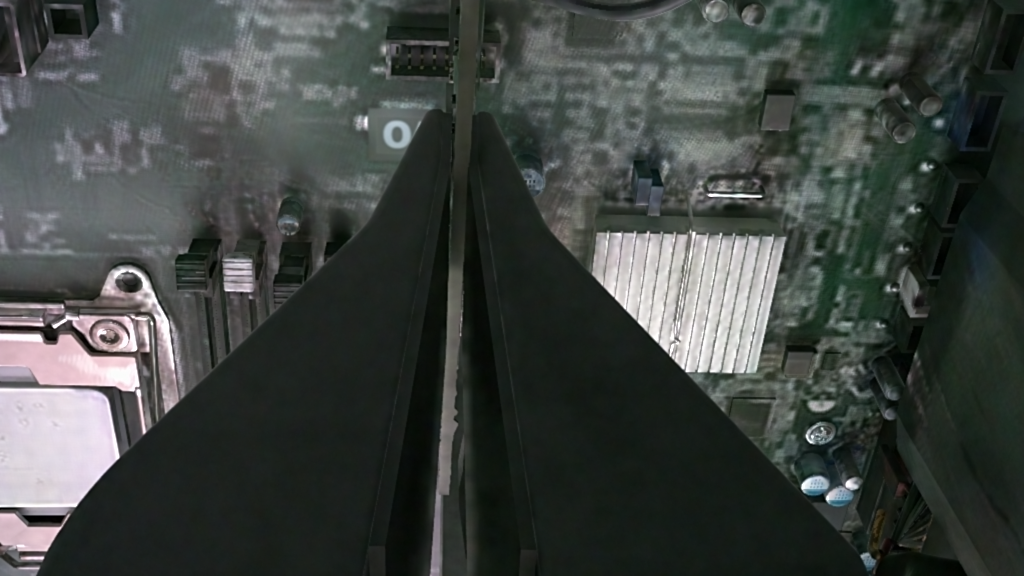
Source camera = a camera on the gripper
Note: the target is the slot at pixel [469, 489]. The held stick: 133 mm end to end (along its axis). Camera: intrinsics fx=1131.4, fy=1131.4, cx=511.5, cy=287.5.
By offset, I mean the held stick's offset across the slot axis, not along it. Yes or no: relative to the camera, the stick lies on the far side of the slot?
Yes
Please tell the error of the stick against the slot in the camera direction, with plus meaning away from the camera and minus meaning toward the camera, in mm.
+1 mm
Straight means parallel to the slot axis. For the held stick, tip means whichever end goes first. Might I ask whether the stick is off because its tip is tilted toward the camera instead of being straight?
No
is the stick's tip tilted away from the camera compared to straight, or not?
yes
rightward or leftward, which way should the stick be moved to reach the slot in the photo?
rightward
